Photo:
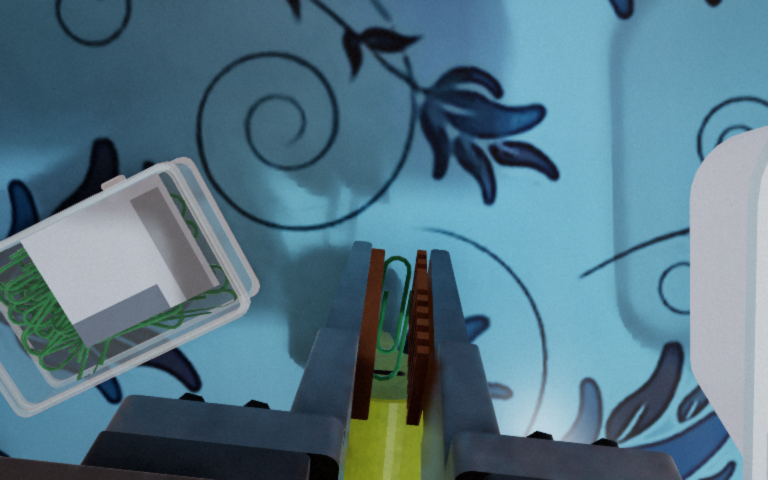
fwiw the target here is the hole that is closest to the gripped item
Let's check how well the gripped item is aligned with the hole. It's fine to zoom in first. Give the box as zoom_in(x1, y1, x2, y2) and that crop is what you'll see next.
zoom_in(300, 220, 500, 420)
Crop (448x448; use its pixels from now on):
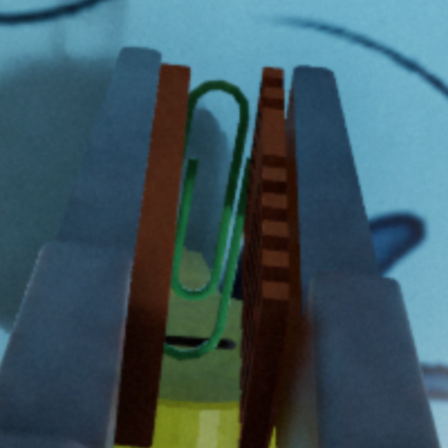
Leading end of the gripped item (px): [178, 360]
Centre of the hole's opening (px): [186, 341]
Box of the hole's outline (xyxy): [143, 335, 229, 348]
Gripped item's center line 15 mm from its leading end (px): [204, 220]
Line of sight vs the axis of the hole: 66.3°
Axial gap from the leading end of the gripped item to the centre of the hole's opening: 2 mm
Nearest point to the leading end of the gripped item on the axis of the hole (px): [187, 328]
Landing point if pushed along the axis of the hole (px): [177, 374]
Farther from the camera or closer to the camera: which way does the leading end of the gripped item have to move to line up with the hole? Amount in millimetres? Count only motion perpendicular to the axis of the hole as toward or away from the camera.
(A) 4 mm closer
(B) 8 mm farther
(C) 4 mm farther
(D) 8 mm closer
B
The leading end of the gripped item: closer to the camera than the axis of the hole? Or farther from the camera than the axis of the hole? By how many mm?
8 mm closer
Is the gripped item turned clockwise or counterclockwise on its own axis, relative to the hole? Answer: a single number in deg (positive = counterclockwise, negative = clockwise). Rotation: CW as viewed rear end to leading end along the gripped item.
-1.6
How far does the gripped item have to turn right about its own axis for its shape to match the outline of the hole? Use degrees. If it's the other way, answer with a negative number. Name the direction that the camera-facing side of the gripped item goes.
+1.6
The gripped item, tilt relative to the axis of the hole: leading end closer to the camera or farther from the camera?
Closer
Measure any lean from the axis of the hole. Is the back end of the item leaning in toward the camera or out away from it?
away
